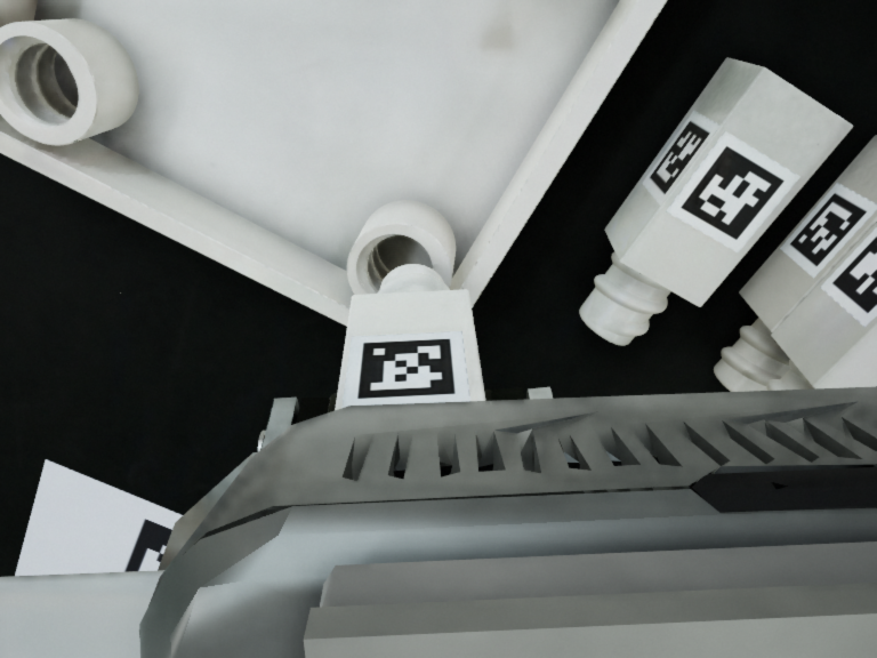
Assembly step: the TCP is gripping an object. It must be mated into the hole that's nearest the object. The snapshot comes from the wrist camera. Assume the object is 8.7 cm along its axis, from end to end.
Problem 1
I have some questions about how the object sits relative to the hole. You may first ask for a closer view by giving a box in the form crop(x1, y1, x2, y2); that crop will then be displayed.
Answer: crop(250, 150, 560, 460)
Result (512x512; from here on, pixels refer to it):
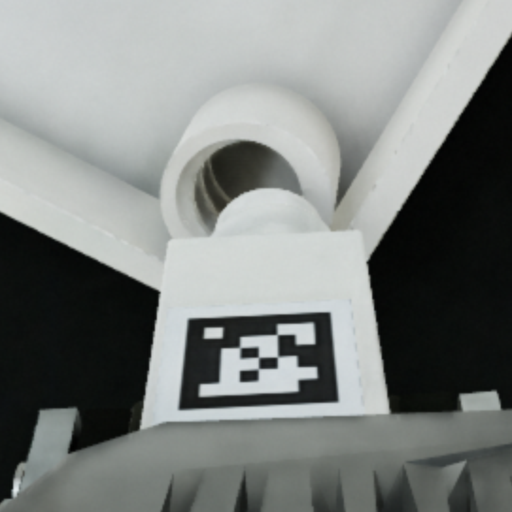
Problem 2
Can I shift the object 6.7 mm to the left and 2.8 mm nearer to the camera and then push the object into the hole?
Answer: Not yet. Swing the object's back end 8° to the left and 4° nearer to the camera, pivoting on its leading end. Then make that move, and guide it straight in.
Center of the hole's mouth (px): [241, 200]
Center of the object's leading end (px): [269, 234]
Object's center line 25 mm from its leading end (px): [270, 311]
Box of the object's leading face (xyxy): [214, 185, 324, 280]
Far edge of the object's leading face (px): [255, 278]
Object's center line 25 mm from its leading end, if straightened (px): [252, 297]
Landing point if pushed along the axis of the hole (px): [272, 224]
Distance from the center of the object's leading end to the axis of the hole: 7.3 mm
